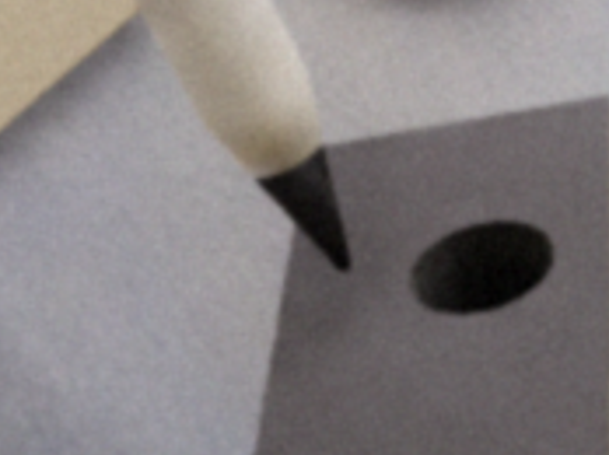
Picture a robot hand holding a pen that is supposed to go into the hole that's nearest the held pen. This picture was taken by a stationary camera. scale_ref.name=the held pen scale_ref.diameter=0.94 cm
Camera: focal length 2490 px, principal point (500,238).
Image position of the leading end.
(348,273)

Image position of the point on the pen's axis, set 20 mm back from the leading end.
(241,72)

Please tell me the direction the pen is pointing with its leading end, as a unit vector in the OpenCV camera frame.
[0.40, 0.81, 0.41]

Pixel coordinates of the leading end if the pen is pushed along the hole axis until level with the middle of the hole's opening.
(360,309)

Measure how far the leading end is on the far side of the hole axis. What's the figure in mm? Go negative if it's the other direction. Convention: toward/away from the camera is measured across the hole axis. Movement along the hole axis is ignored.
-1

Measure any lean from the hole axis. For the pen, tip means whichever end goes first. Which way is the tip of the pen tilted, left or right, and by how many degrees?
Right, 8.6 degrees

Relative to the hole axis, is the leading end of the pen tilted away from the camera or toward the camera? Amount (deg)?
Toward, 10.4 deg

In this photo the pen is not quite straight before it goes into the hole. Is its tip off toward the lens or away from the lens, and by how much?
Toward the lens, 10.4°
